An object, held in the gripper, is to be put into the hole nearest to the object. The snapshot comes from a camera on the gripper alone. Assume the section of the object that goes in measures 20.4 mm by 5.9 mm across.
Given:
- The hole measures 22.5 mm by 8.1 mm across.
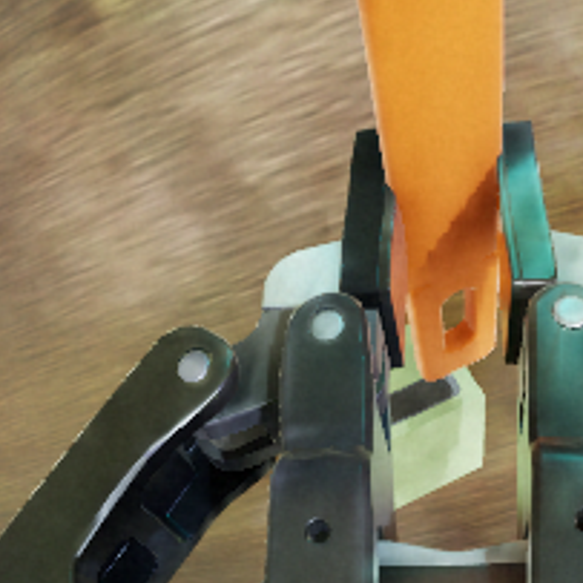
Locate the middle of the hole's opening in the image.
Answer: [412, 399]

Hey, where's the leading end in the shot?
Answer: [456, 360]

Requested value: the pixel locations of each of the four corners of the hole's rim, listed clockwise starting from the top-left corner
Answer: [369, 405], [441, 371], [455, 393], [382, 428]

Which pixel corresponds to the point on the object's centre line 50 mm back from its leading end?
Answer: [449, 258]

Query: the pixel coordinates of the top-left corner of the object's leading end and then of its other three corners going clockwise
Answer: [419, 366], [482, 335], [493, 353], [429, 385]

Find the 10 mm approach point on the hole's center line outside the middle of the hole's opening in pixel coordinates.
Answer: [410, 381]

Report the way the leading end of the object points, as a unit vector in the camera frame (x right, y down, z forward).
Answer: [0.11, 0.42, 0.90]

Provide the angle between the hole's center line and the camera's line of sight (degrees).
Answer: 29°

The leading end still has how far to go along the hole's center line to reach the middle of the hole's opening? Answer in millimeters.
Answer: 18.8 mm

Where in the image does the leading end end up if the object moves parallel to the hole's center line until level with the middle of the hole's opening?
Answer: [457, 396]

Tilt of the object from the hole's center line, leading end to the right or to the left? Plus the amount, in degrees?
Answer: right, 1°

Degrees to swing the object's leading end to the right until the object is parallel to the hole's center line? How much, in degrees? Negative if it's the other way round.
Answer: -1

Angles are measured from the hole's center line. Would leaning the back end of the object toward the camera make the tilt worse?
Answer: Yes

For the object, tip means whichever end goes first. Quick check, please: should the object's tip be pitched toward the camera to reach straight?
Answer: Yes

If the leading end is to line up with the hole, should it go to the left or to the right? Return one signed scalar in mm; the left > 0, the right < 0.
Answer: +12.5

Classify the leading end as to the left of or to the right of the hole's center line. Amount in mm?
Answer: right, 12.5 mm

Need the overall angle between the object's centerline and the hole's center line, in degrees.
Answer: 9°
